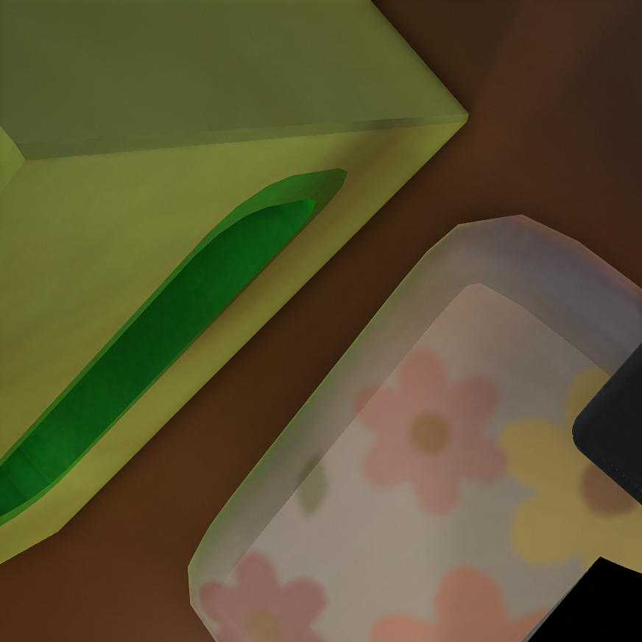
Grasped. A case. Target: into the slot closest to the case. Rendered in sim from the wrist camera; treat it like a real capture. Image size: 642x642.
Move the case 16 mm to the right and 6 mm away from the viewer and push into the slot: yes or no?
No. That move goes the wrong way. Tilt the case's rear end 8° to the left and 6° away from the viewer, pivoting on its leading end. Roll it 6° anticlockwise, as seen from its rear end. Move the case 16 mm to the left and 6 mm away from the viewer. Then push it straight in.
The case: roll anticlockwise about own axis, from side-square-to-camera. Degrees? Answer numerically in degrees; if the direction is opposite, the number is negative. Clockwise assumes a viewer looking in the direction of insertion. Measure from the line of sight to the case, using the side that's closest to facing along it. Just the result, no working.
22
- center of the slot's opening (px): [120, 379]
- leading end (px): [326, 386]
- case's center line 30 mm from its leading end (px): [536, 573]
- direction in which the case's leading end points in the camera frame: [-0.75, -0.65, 0.11]
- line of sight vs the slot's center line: 77°
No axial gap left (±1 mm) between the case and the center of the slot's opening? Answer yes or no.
no
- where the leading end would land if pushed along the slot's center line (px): [231, 275]
